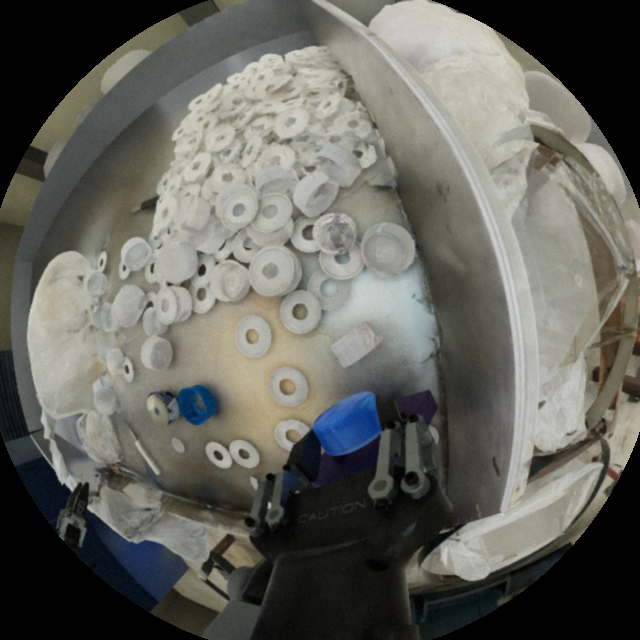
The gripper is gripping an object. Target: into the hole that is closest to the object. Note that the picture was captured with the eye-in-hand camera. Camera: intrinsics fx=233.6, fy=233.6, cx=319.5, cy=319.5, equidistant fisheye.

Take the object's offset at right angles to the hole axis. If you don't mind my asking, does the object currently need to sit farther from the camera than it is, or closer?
farther
